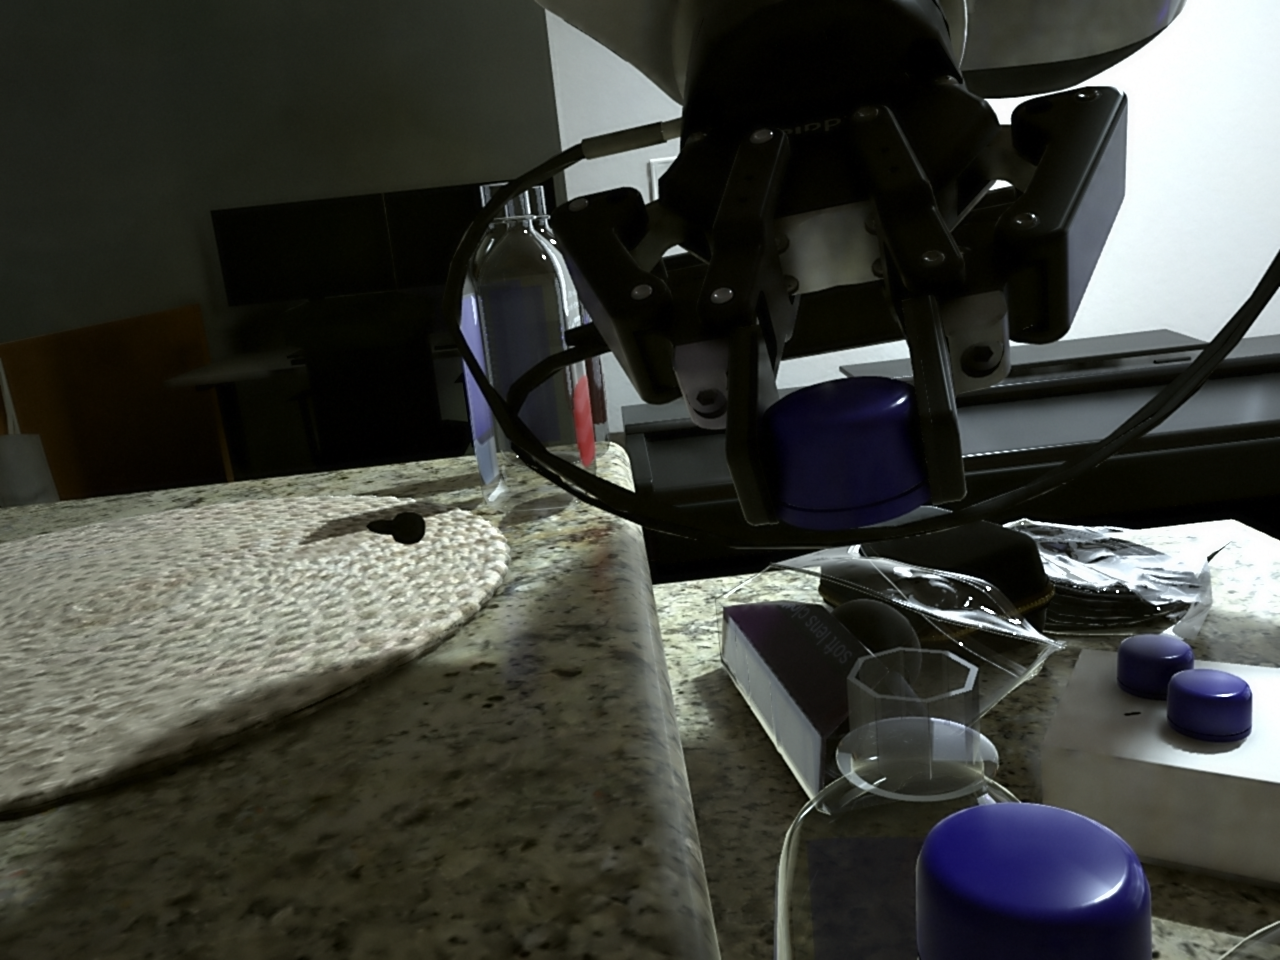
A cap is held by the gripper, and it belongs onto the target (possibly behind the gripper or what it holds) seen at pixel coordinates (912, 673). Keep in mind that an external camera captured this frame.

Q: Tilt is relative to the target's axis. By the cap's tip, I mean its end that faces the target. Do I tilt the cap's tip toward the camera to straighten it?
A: Yes.
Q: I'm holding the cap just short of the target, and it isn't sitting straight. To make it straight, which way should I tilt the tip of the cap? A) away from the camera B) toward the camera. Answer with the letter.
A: B
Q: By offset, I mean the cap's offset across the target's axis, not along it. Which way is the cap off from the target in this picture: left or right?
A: left
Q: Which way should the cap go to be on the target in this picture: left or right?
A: right
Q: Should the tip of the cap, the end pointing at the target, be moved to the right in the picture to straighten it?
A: No
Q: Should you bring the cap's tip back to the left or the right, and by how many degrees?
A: The left, 6°
